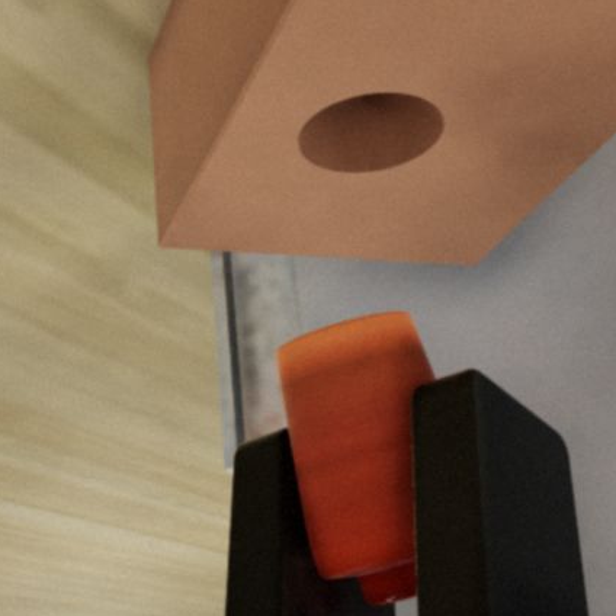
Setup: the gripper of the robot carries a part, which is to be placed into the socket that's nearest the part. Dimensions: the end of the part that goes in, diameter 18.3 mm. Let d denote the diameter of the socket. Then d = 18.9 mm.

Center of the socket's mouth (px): (371,134)
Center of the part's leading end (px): (342,332)
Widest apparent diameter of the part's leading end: 143 px
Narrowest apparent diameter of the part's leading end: 22 px
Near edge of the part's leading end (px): (340,321)
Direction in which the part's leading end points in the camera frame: [-0.27, -0.92, 0.28]
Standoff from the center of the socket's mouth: 29 mm
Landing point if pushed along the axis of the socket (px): (311,117)
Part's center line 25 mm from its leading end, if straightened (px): (375,566)
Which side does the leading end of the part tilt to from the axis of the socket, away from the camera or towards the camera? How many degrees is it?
Towards, 13°
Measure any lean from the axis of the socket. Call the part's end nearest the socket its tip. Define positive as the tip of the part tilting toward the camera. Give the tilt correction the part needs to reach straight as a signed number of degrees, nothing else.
-13
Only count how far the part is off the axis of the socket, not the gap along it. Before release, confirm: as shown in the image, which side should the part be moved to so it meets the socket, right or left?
Right
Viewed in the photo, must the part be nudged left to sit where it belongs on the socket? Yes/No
No
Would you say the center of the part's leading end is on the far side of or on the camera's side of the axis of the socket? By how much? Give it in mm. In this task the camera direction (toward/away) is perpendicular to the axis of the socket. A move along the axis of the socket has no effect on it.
Camera's side, 6 mm
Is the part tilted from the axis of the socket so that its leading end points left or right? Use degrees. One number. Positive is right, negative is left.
-7
